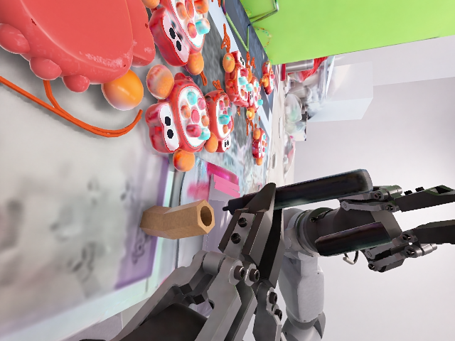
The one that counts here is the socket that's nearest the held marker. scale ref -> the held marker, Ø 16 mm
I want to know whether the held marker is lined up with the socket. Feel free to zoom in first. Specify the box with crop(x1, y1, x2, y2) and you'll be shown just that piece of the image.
crop(130, 130, 290, 290)
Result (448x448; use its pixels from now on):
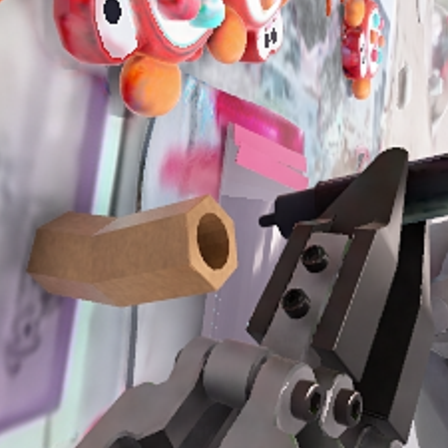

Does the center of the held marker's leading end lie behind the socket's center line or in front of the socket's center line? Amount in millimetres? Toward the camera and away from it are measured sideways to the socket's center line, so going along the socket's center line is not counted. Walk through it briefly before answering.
Leading end at (258, 222), socket at (213, 240)
Gap along the axis ≈ 23.4 mm
Pushed straight in, it lands at (193, 237)
Its miss has a component of 19.2 px toward the viewer
Scale that way ≈ 1.81 px/mm
Offset = 19.2 / 1.81 = 10.6 mm
So: 10.6 mm in front
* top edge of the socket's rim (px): (208, 212)
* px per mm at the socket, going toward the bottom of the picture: 3.1
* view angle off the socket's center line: 57°
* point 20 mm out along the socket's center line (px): (267, 229)
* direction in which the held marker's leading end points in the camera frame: [-0.87, 0.26, 0.41]
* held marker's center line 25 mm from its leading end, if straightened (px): (338, 204)
